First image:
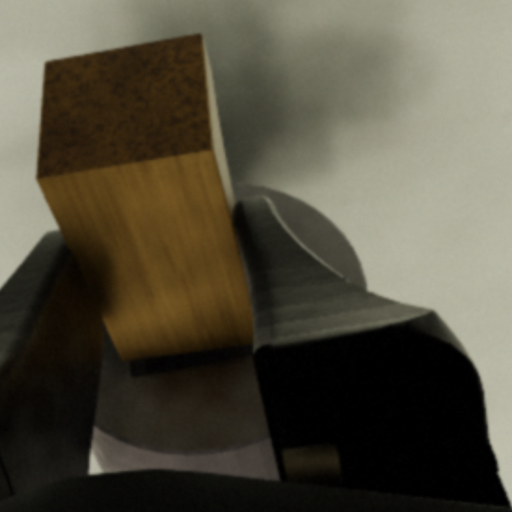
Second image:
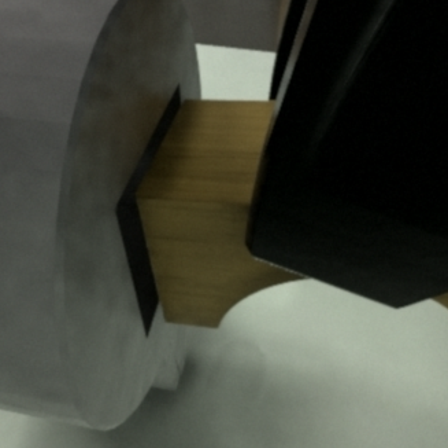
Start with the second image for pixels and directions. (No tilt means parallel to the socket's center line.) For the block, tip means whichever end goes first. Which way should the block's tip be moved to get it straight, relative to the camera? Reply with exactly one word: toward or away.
toward

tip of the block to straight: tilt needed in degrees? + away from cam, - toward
-2°

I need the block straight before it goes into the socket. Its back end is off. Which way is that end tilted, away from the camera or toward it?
Toward the camera.

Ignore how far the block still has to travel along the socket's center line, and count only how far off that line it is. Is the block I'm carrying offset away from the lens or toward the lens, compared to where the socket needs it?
It's offset away from the lens.

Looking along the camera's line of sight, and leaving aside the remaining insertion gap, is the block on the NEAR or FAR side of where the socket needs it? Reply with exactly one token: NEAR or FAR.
FAR

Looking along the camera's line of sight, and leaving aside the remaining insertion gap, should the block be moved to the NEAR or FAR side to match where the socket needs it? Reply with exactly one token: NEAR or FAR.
NEAR

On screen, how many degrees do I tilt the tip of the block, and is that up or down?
3°, up

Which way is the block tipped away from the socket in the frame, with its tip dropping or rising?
dropping
